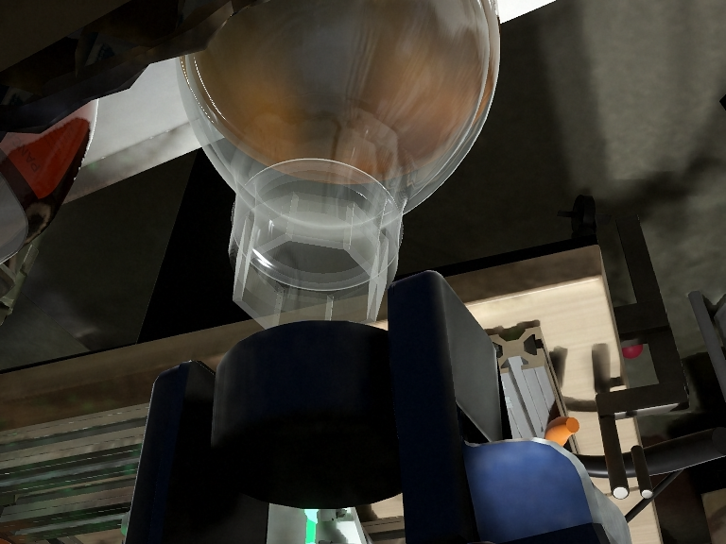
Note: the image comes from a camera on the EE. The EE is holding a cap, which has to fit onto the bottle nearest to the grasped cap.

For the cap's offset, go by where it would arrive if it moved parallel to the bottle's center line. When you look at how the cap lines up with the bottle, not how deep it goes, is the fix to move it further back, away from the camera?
Yes
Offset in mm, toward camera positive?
1.0 mm
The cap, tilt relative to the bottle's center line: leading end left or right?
Left
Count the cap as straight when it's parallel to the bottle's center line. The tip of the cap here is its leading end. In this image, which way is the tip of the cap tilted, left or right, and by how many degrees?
Left, 5 degrees
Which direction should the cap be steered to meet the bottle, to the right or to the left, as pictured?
It should be steered to the left.
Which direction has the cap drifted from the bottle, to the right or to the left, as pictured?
It has drifted to the right.
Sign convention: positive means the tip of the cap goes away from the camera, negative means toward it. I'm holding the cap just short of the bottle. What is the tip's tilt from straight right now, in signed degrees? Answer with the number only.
-6
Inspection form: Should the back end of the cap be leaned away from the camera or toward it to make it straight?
The back end should be leaned 6° toward the camera.
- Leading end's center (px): (324, 380)
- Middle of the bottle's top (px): (307, 292)
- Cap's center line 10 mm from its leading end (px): (324, 445)
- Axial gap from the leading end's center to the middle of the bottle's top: 17.4 mm
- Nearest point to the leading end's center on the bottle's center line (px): (296, 381)
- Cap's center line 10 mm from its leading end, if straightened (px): (318, 441)
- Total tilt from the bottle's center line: 7°
